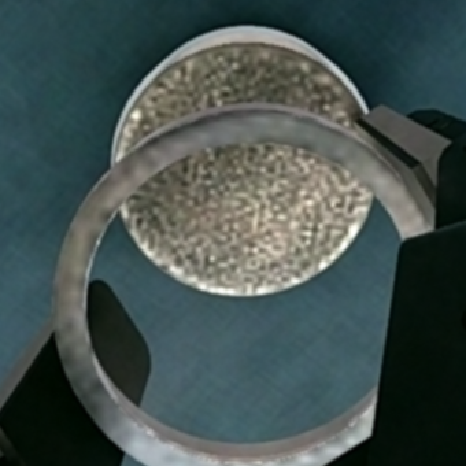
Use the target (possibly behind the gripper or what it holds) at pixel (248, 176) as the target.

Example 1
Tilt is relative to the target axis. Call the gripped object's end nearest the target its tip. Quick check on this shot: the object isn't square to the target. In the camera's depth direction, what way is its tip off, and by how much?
Away from the camera, 5°
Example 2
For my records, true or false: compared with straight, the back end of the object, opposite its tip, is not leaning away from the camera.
True
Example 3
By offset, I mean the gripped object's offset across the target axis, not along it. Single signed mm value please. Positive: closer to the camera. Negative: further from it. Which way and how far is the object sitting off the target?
-11.6
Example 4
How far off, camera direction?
11.6 mm too far from the camera.
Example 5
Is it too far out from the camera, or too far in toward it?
Too far out from the camera, 11.6 mm.
